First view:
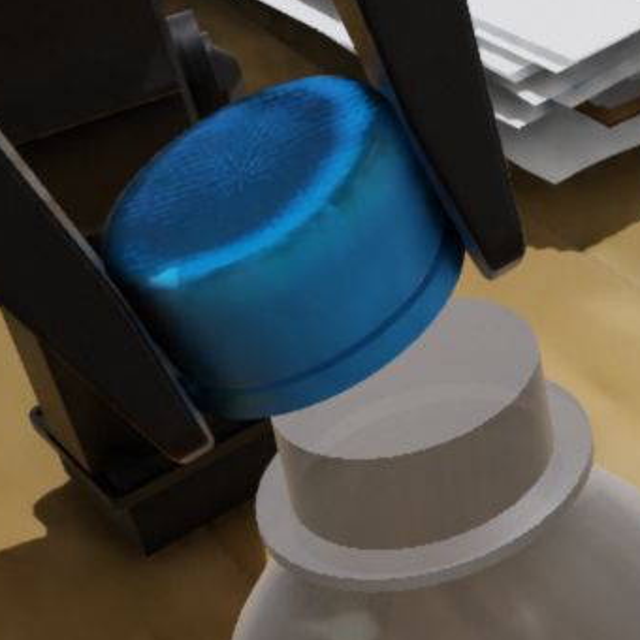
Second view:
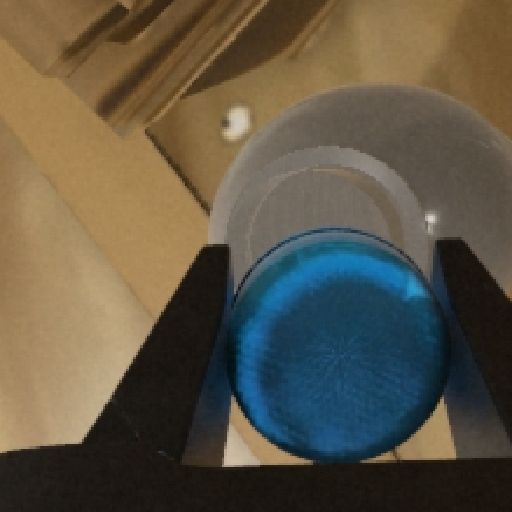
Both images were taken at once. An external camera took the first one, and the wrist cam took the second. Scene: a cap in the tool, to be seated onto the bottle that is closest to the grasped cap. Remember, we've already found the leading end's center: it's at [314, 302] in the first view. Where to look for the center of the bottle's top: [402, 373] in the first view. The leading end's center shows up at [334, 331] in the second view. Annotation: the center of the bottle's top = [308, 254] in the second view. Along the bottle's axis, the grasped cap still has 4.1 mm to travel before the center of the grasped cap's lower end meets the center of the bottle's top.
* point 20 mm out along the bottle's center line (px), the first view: [350, 191]
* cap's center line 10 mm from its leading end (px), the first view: [268, 225]
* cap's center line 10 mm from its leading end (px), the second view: [338, 346]
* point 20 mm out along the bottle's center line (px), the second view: [281, 275]
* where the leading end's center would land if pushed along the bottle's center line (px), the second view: [338, 326]
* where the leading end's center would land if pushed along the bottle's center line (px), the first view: [325, 337]

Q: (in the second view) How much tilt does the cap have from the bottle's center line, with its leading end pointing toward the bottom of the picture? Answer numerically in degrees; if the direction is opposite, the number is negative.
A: 1

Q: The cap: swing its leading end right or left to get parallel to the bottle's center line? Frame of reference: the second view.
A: right

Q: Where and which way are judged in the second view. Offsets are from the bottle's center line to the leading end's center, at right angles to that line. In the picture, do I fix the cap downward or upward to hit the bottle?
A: Fix it upward in the picture.

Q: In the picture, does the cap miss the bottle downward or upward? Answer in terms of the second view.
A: It misses downward in the picture.
